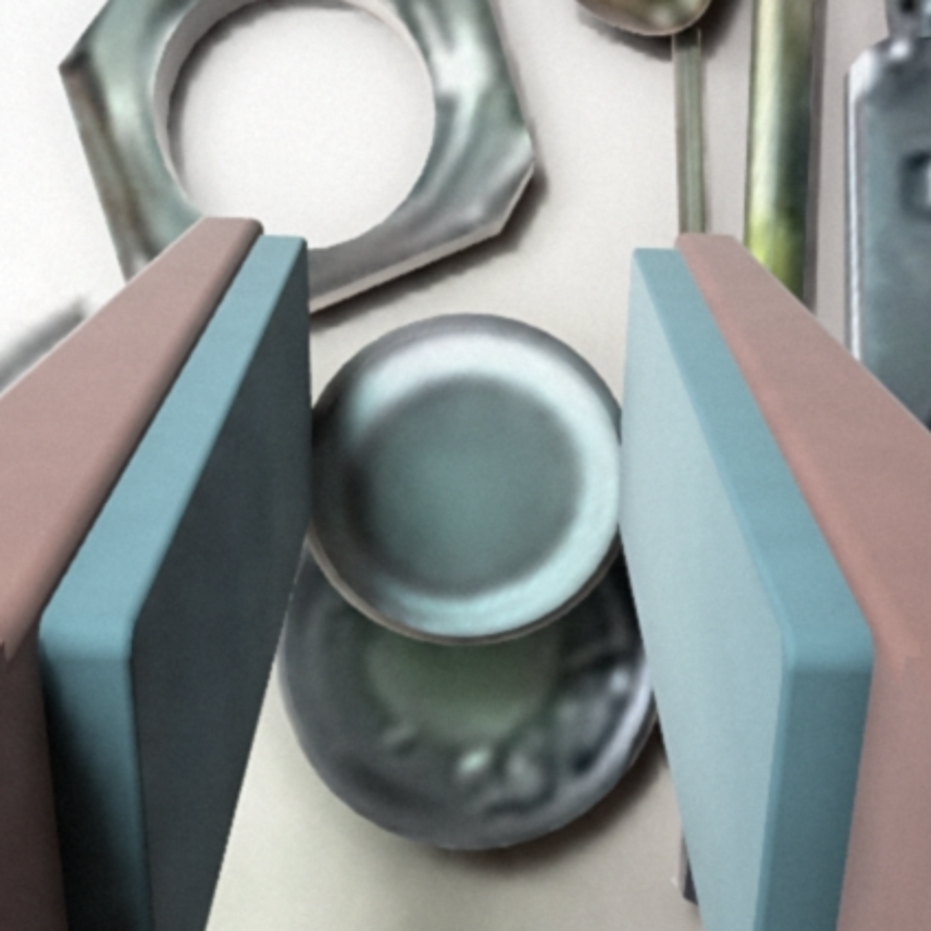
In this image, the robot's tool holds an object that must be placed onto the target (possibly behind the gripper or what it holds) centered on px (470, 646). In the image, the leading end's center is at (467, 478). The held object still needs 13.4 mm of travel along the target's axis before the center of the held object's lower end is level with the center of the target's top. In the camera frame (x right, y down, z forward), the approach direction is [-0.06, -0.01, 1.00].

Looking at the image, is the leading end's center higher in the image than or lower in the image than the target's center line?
higher

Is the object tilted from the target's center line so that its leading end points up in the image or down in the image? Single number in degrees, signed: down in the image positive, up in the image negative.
-13
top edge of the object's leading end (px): (466, 309)
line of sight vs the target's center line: 3°
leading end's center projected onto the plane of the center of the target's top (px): (467, 487)
